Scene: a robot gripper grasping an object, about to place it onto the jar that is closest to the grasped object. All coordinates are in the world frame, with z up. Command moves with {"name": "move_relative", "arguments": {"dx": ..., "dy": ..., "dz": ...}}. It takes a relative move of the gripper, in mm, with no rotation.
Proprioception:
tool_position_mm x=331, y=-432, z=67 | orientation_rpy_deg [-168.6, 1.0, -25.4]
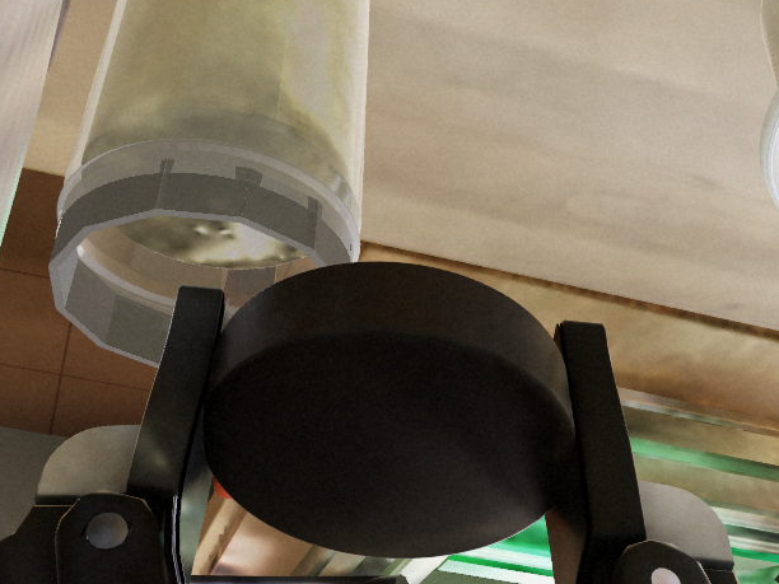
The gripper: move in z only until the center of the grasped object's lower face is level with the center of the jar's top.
{"name": "move_relative", "arguments": {"dx": 0, "dy": 0, "dz": -11}}
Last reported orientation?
[-168.6, 1.0, -25.4]
